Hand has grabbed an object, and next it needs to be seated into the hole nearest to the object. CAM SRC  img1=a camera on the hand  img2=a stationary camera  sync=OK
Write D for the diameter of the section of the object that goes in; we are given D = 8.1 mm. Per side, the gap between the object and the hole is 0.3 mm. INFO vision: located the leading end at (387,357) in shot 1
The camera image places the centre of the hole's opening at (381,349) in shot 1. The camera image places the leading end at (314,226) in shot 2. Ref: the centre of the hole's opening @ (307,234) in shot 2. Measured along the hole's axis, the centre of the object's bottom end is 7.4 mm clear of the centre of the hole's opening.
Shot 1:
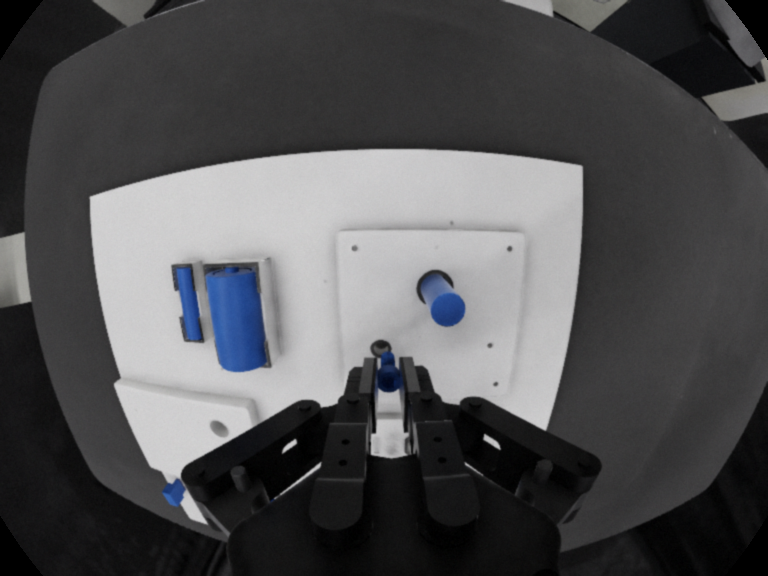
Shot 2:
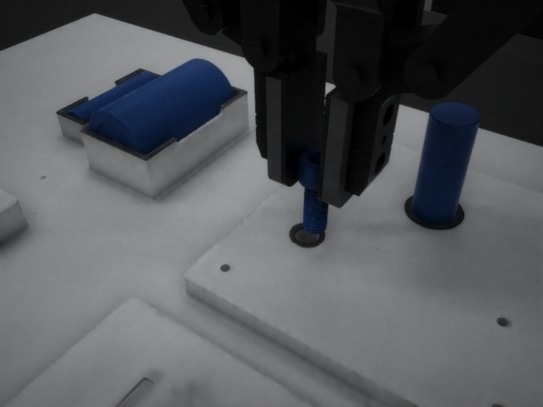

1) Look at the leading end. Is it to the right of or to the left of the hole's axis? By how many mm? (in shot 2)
2.5 mm right
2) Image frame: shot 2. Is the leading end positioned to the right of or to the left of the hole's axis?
Right
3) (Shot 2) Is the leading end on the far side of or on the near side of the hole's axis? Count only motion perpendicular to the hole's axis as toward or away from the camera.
Near side
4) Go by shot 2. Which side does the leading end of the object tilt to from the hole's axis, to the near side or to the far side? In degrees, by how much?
1 degree to the far side
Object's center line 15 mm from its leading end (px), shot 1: (388,369)
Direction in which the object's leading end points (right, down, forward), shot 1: [0.00, -0.24, 0.97]
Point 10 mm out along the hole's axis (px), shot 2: (308,213)
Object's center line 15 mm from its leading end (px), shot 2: (316,192)
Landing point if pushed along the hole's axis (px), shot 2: (313,242)
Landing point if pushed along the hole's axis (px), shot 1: (387,352)
